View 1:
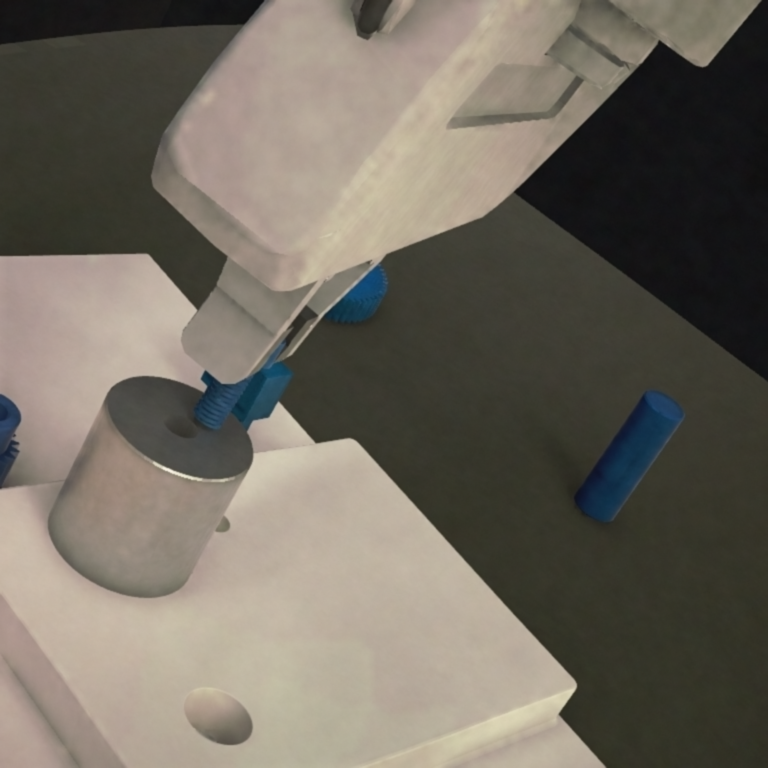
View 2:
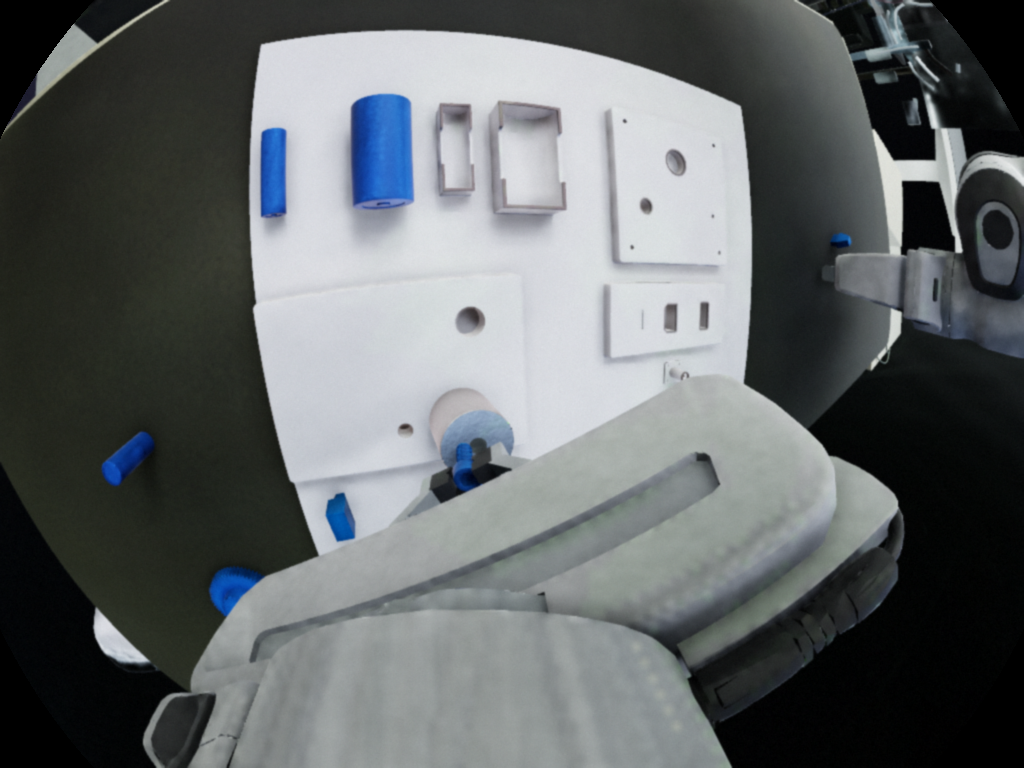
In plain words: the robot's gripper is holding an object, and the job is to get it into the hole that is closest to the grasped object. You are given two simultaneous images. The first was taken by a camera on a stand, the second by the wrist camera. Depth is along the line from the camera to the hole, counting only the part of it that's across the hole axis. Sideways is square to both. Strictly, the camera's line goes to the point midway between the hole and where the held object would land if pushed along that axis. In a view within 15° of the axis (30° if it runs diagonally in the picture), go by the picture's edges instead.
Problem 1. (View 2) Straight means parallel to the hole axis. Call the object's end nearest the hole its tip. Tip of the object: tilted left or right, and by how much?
Right by 10°
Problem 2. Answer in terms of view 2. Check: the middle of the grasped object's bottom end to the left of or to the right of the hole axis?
Left
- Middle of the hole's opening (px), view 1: (181, 426)
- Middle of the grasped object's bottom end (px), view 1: (206, 419)
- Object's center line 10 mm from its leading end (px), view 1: (226, 387)
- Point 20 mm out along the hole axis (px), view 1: (214, 362)
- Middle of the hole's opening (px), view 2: (478, 445)
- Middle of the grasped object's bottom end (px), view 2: (464, 449)
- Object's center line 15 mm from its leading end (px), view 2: (465, 465)
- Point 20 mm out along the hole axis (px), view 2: (489, 463)
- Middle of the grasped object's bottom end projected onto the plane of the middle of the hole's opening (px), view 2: (463, 448)
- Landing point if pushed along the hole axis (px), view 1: (204, 422)
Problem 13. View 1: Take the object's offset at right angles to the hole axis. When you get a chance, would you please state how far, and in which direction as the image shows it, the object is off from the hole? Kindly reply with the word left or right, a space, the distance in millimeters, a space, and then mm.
right 5 mm
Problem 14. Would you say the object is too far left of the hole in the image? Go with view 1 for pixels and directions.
No
